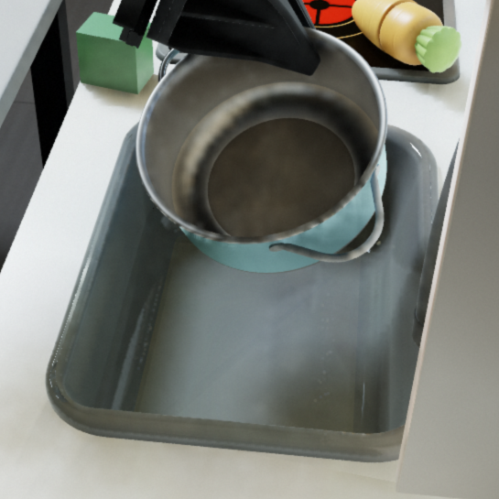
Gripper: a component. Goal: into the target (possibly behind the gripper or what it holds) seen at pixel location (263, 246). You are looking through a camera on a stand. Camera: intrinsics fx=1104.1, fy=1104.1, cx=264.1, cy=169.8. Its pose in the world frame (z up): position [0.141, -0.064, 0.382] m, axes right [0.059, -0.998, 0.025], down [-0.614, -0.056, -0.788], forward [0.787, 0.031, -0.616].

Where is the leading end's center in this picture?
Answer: (280, 181)
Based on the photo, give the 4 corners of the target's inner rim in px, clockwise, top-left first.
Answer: (141, 108), (424, 130), (433, 441), (44, 404)
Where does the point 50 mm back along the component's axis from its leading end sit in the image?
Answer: (259, 130)
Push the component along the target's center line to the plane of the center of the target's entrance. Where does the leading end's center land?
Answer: (279, 216)
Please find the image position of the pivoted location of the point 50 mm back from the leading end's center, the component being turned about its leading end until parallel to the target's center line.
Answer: (284, 101)
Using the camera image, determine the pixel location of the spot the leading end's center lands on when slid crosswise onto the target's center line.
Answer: (264, 211)
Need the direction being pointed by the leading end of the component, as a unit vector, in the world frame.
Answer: [0.37, -0.21, -0.90]
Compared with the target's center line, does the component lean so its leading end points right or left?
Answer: right
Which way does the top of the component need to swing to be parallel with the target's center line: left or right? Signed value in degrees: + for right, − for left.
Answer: 13
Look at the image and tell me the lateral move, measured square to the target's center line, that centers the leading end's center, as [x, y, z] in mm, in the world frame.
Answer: [-24.2, 6.9, 0.0]
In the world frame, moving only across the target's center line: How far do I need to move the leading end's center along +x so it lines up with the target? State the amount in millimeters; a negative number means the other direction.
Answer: -24
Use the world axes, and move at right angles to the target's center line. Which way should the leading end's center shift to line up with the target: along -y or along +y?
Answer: +y
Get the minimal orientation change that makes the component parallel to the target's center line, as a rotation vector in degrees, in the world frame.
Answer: [12, 22, 0]
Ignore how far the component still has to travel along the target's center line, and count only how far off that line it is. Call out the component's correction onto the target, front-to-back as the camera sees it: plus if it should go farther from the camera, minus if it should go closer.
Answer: -24 mm
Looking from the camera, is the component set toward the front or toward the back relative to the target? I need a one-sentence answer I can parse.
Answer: It is set toward the back.
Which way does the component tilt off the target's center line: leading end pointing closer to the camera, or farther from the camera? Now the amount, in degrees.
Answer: farther, 22 deg
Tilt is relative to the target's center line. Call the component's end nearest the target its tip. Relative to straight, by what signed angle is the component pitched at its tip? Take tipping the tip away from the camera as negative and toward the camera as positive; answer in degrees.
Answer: -22°
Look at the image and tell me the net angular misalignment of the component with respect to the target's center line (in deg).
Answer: 25 deg
